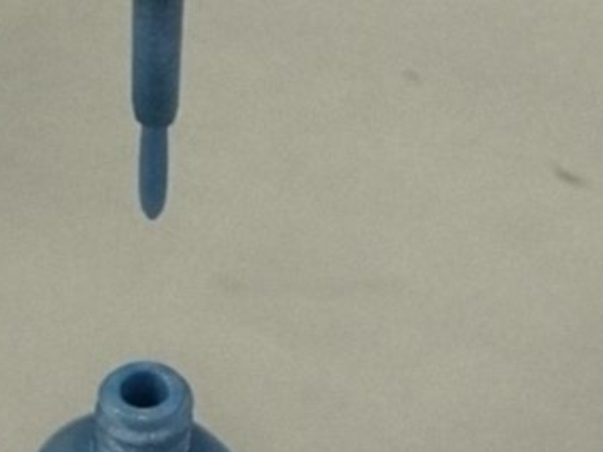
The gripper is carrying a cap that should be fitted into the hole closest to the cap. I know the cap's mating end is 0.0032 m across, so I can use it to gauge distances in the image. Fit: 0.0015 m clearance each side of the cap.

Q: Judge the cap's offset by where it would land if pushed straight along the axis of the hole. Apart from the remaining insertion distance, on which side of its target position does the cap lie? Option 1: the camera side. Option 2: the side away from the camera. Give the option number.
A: 1

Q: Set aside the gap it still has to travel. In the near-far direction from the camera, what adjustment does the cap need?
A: Move it farther from the camera.

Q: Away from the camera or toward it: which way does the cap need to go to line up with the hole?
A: away

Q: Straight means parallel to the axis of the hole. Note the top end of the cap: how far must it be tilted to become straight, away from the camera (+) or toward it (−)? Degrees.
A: 4°

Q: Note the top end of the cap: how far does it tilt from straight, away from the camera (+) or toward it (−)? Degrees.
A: -4°

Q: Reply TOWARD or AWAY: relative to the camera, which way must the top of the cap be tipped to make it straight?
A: AWAY
